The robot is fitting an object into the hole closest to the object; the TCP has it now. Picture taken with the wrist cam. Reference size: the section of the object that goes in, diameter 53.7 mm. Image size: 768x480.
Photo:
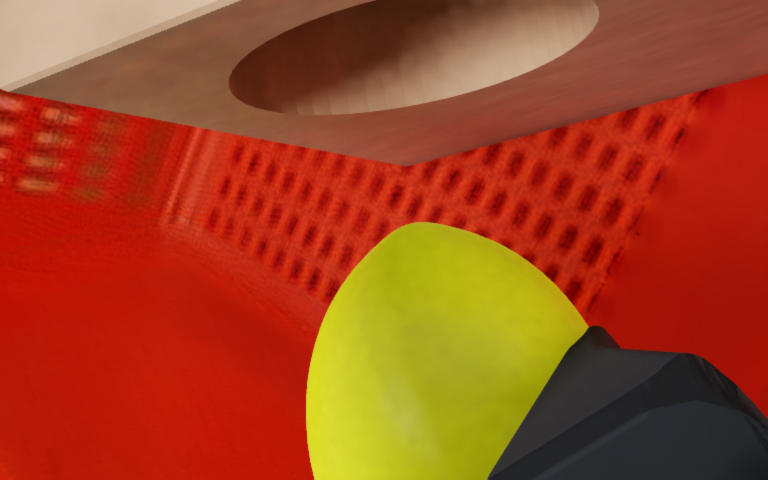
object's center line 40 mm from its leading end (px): [467, 440]
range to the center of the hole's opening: 12.9 cm

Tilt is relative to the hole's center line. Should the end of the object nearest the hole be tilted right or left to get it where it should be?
right

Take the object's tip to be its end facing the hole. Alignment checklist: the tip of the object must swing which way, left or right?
right
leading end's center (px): [409, 224]

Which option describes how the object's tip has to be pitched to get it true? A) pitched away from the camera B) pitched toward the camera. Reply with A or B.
A
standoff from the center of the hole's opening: 24.7 mm
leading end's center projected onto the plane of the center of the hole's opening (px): [383, 79]

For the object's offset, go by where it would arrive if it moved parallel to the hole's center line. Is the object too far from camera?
Yes

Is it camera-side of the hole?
No.
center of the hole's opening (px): [412, 61]
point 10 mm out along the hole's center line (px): [424, 123]

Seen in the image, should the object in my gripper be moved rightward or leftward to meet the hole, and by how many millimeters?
Rightward, 5.2 mm

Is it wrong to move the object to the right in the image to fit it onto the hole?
No
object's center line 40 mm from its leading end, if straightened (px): [454, 468]
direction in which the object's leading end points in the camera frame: [-0.26, -0.94, -0.21]
